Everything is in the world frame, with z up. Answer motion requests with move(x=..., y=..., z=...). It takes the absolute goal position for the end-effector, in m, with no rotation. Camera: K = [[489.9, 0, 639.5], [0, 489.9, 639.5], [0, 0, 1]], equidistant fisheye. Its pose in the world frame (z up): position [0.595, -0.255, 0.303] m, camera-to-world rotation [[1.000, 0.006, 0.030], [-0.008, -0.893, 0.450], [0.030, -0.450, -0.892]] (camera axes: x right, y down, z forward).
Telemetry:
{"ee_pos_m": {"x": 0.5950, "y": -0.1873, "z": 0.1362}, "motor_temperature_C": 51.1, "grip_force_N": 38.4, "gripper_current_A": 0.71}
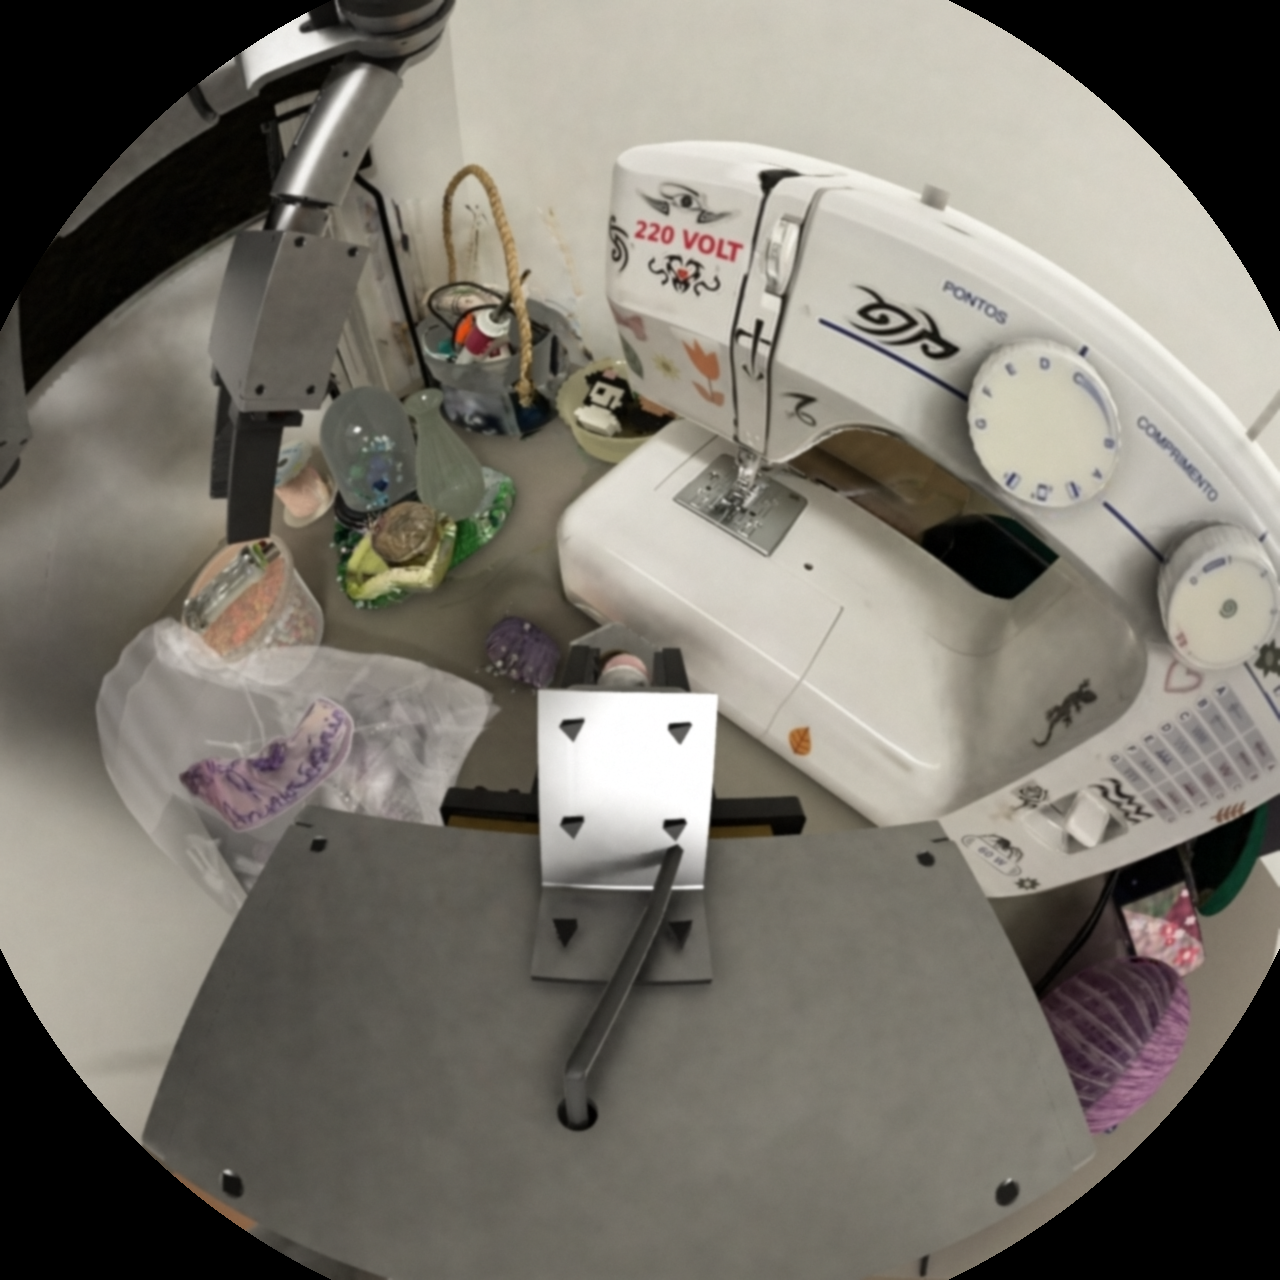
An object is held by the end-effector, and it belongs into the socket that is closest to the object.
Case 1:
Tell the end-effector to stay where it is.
move(x=0.5950, y=-0.1873, z=0.1362)
